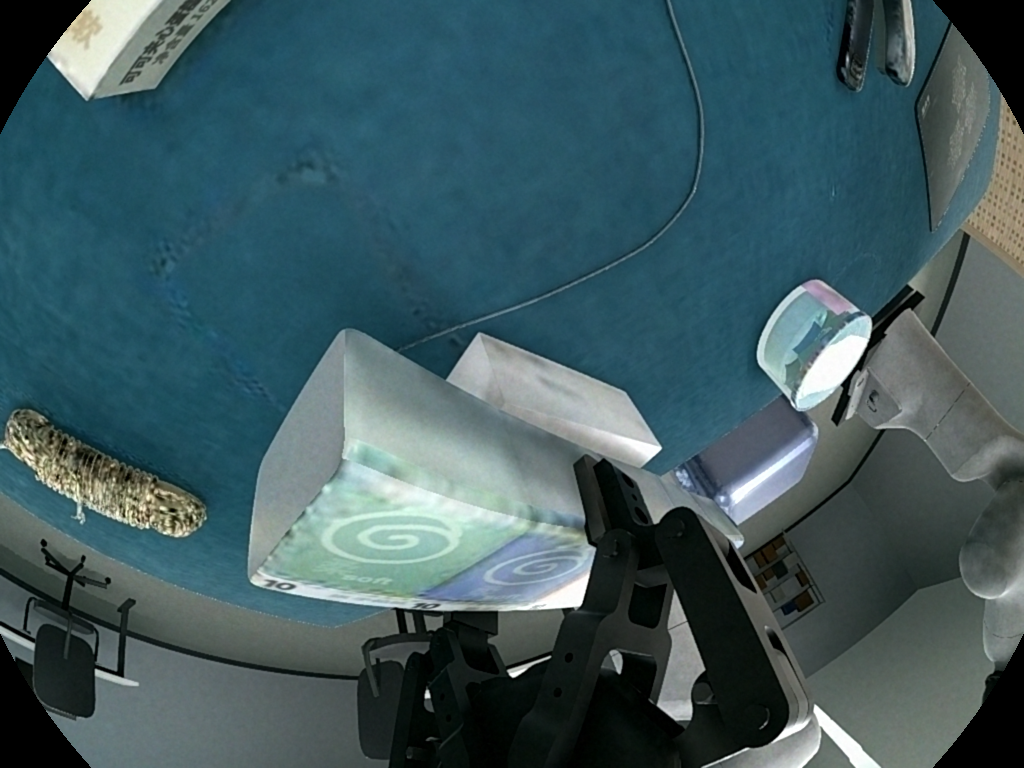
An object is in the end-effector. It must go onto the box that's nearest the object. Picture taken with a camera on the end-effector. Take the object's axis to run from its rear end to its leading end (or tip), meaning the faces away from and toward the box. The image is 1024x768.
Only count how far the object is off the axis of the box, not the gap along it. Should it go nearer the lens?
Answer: No

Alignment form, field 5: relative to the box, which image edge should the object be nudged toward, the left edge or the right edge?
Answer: Right edge

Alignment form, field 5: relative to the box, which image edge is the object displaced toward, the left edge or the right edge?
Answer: Left edge

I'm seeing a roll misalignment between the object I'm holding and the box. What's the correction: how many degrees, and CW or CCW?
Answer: 9° CCW

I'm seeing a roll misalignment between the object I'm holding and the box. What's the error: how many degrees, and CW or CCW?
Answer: 9° CW

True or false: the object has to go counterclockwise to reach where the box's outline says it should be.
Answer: True.
